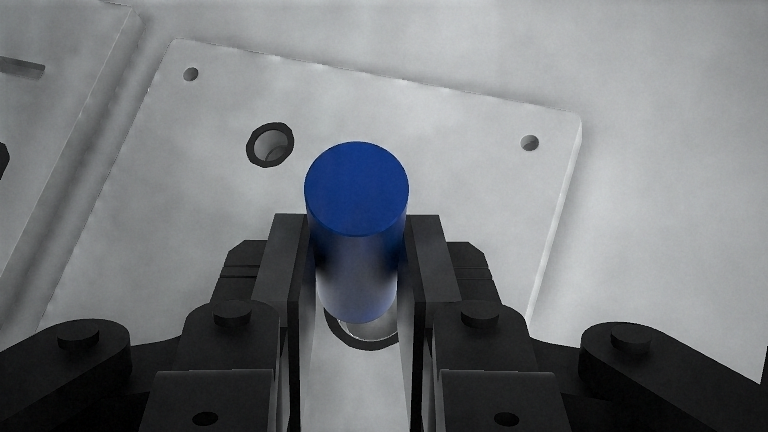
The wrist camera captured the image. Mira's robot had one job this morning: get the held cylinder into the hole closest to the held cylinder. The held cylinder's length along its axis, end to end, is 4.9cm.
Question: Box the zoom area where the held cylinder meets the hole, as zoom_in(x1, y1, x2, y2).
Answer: zoom_in(110, 82, 460, 432)
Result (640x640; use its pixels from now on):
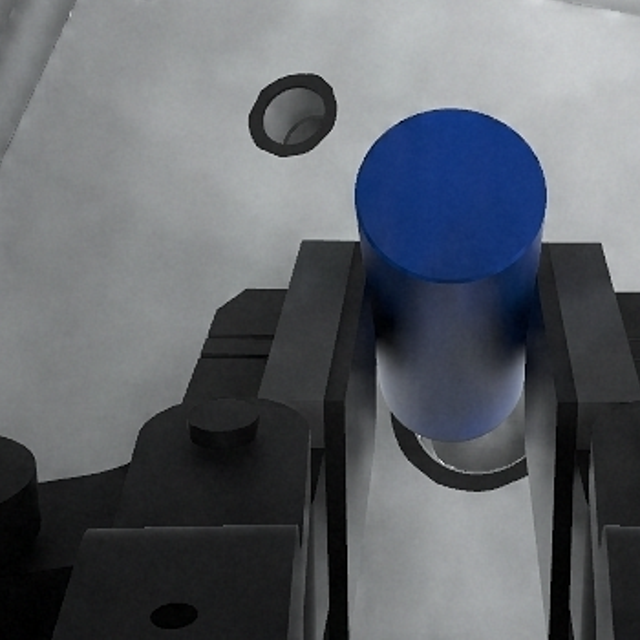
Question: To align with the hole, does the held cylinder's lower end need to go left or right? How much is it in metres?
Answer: 0.0005 m left
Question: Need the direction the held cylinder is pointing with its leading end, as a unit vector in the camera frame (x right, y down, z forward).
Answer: [-0.03, 0.38, 0.93]
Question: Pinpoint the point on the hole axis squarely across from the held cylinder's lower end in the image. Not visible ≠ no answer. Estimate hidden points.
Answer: (447, 357)
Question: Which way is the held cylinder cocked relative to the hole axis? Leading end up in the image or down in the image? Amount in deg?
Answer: 1 degree up
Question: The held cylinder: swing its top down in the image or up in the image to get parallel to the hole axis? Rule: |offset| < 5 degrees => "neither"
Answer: neither
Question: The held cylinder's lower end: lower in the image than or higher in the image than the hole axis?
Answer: Lower
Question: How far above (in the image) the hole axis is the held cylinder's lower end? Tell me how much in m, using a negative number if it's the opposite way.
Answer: -0.0019
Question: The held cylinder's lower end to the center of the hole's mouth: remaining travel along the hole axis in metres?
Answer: 0.0170 m
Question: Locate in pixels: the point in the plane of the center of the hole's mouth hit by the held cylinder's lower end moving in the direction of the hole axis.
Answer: (485, 418)
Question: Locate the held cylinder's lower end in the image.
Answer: (451, 373)
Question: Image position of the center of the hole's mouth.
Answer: (481, 403)
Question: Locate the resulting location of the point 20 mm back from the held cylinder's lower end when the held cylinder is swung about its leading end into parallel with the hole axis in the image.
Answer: (404, 309)
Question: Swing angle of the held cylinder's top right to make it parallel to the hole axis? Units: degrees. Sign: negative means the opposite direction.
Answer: -13
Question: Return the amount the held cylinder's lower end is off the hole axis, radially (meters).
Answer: 0.0020
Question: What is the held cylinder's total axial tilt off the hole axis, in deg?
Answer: 14
